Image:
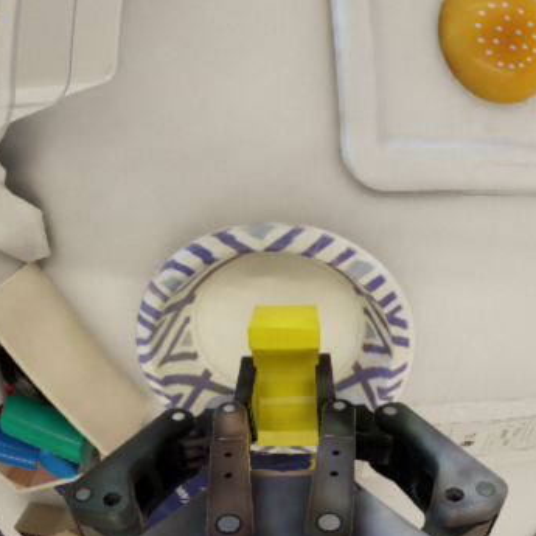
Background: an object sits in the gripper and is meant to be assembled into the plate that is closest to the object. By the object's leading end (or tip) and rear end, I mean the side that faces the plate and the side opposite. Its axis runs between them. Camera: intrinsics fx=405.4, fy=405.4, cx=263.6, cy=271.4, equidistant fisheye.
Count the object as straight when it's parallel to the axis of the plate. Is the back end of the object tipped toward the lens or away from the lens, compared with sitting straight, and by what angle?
Toward the lens, 10°
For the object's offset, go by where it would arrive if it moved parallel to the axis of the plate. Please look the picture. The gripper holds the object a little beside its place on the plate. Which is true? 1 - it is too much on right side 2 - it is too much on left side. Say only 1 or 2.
1
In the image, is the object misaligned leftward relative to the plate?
No
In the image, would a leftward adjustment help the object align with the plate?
Yes
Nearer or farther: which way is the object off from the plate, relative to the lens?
Nearer
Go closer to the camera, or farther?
Farther.
